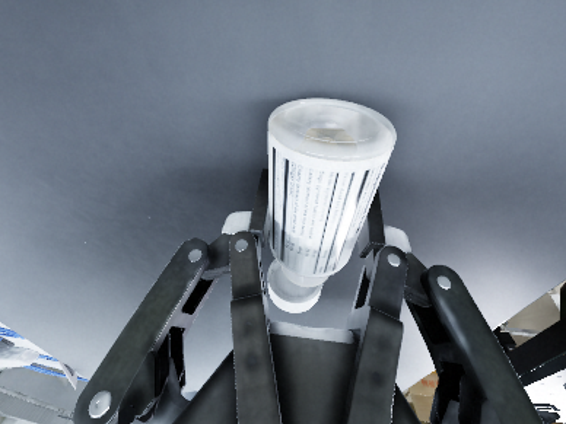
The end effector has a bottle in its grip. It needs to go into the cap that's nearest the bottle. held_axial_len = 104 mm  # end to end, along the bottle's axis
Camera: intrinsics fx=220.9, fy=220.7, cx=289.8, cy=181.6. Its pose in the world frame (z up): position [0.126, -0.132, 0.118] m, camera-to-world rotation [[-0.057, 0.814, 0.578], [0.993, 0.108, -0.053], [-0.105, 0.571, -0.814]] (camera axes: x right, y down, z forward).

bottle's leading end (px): (306, 262)
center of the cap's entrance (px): (295, 275)
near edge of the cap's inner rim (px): (291, 299)
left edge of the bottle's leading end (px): (281, 257)
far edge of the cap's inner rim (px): (298, 254)
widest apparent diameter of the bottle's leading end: 51 px
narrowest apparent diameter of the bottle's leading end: 45 px
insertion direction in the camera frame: [-0.06, 0.81, 0.58]
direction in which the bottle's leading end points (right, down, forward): [-0.05, 0.77, 0.63]
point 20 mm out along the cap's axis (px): (297, 258)
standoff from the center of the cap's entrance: 14.0 mm
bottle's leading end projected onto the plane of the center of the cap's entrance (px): (304, 273)

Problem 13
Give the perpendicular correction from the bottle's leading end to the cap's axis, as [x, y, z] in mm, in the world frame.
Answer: [0.0, -6.2, 1.9]

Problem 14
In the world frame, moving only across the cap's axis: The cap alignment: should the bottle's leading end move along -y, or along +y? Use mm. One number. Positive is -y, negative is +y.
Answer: 6.2

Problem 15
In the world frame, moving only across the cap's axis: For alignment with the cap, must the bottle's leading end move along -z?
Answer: no

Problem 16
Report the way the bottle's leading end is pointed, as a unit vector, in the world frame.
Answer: [1.00, 0.00, -0.07]

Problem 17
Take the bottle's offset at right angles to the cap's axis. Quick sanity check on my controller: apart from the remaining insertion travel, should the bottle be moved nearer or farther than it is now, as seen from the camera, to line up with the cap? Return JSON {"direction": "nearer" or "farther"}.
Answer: {"direction": "nearer"}

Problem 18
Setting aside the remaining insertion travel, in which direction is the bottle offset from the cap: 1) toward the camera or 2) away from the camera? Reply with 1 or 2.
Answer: 2

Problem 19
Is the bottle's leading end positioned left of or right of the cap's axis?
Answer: right

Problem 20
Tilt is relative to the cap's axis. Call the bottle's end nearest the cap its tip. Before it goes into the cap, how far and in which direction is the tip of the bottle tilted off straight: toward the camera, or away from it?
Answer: 4° away from the camera

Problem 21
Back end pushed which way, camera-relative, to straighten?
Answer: Away from the camera.
